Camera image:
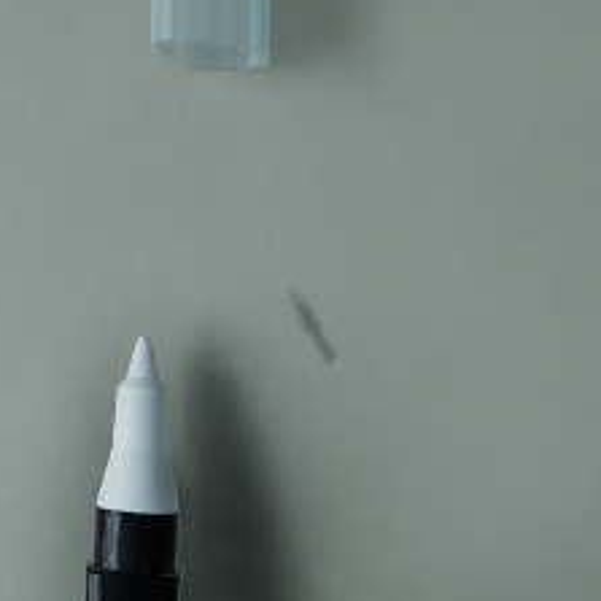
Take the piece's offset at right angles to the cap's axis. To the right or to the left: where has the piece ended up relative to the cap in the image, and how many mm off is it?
To the left, 5.1 mm
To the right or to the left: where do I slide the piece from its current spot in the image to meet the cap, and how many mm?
To the right, 5.1 mm
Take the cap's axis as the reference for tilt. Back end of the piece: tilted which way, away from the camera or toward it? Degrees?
Toward the camera, 10.7°
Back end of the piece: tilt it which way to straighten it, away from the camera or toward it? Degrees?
Away from the camera, 10.7°
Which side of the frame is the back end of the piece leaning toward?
Right
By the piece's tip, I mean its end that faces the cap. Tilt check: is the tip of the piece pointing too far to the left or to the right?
left
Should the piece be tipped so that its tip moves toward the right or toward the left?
Its tip should move toward the right.
